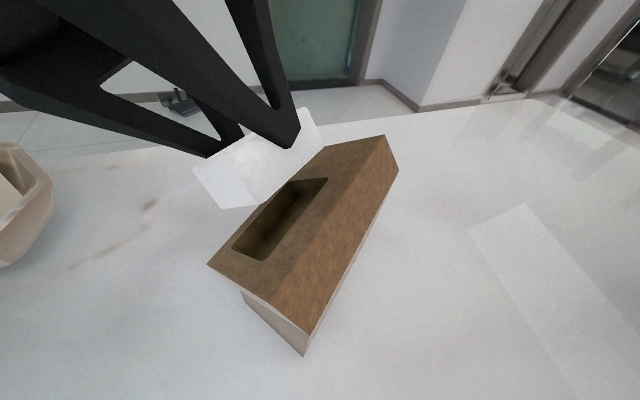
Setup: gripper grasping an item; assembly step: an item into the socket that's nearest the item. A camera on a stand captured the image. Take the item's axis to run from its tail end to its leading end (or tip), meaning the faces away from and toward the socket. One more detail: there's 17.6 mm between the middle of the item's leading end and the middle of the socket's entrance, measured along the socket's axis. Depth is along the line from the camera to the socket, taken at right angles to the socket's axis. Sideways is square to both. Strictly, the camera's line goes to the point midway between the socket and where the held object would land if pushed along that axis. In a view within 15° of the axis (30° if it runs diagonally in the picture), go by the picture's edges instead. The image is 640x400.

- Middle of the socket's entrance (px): [280, 212]
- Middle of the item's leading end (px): [277, 176]
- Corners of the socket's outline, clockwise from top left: [289, 179], [330, 177], [265, 263], [229, 248]
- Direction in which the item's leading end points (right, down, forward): [0.43, 0.81, 0.41]
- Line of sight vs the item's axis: 76°
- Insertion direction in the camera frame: [0.49, 0.71, 0.51]
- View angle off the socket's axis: 63°
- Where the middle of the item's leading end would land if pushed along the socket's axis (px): [295, 200]
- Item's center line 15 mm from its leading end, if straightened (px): [258, 152]
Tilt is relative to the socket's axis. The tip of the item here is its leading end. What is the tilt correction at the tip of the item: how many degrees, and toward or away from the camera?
5° away from the camera
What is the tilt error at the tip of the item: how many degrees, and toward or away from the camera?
5° toward the camera
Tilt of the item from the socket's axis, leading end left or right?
Left
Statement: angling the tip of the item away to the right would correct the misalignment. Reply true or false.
true
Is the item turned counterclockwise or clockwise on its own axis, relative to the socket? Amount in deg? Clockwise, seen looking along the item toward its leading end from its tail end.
10° counterclockwise
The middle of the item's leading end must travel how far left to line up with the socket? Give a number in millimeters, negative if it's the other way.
10.5
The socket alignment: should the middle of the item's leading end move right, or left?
Left
